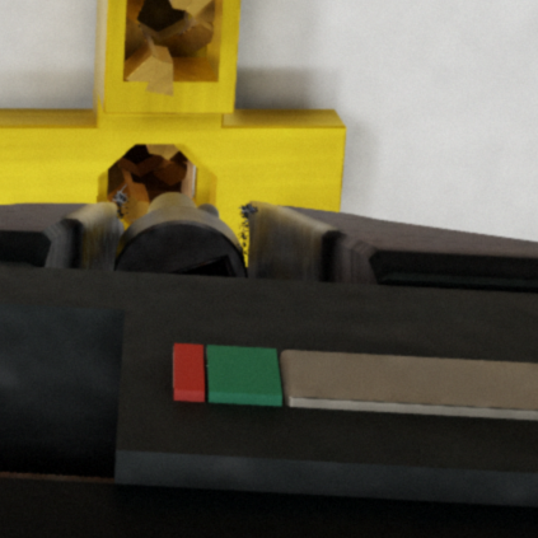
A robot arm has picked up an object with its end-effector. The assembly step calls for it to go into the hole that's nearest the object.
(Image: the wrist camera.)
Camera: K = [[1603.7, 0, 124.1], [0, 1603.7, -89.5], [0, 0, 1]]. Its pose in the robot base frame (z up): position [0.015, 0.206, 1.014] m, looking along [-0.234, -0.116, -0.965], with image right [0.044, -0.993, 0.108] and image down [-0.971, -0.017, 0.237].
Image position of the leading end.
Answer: x=172, y=210

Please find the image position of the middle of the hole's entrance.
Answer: x=156, y=200

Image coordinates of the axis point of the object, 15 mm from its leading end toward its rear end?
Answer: x=178, y=270

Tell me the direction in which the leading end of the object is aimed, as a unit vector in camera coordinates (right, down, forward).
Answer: [-0.02, -0.25, 0.97]

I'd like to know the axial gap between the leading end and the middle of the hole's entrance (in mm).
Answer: 16 mm

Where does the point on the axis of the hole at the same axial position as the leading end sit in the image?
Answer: x=173, y=254

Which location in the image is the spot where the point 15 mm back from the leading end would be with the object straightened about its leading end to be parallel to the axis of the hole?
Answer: x=191, y=268

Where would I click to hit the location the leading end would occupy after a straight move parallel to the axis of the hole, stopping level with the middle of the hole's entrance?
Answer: x=155, y=158

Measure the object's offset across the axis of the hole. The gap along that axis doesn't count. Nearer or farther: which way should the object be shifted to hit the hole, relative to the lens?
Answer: Farther

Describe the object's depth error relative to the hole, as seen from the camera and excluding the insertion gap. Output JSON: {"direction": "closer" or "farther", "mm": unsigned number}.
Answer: {"direction": "closer", "mm": 6}

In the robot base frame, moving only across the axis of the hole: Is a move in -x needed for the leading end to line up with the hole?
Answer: Yes

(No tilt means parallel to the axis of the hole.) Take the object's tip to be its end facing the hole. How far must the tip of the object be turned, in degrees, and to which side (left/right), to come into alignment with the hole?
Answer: 5.2 degrees, left

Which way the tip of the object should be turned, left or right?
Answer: It should be turned to the left.

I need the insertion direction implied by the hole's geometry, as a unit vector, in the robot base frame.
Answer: [0.00, 0.00, -1.00]

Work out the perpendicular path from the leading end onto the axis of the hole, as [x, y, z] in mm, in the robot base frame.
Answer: [-5.7, -0.5, 0.0]

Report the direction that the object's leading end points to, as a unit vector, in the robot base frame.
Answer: [0.01, -0.09, -1.00]
